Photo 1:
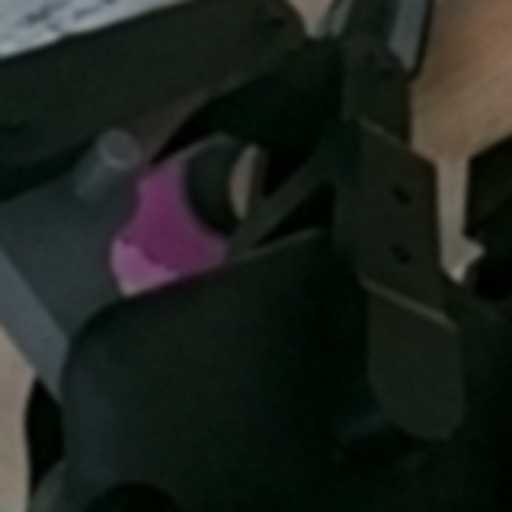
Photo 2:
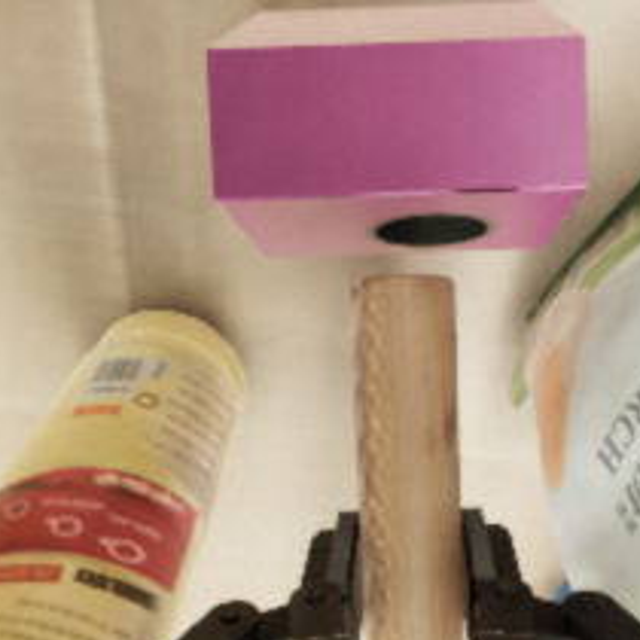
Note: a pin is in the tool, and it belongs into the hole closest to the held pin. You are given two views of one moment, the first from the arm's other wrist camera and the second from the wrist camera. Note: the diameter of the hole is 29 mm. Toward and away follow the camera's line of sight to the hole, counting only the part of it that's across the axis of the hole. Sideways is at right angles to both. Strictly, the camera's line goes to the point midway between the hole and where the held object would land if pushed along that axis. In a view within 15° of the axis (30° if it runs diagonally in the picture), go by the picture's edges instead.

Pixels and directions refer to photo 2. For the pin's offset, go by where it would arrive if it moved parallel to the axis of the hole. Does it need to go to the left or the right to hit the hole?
right
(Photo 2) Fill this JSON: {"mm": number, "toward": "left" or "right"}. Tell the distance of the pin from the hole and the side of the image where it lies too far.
{"mm": 7.9, "toward": "left"}
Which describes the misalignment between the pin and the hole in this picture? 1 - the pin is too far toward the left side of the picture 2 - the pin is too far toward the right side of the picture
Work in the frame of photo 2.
1
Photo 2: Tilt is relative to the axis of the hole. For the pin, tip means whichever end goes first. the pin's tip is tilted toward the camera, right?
yes
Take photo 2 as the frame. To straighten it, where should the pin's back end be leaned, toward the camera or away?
It should be leaned toward the camera.
